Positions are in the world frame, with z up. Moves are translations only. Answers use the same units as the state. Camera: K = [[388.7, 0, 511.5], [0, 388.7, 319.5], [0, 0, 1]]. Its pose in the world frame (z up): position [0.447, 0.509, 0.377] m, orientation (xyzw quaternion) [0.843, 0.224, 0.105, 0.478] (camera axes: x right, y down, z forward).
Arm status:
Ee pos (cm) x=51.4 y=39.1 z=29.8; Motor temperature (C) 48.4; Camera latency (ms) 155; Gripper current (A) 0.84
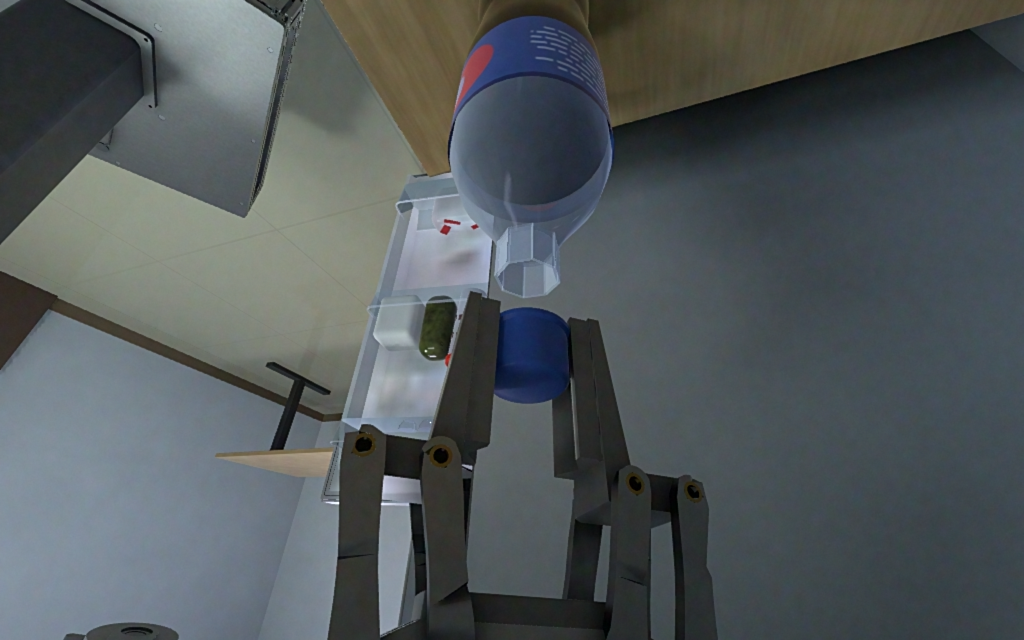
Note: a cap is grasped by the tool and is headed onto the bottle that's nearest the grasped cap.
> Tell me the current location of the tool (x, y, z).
x=51.4 y=39.1 z=29.8
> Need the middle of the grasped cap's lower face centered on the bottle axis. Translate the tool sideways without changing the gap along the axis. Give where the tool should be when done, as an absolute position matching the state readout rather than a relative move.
x=51.2 y=39.4 z=29.8
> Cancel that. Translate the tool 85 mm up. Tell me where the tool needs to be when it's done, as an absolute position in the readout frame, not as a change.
x=51.4 y=39.1 z=38.3
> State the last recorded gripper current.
0.84 A
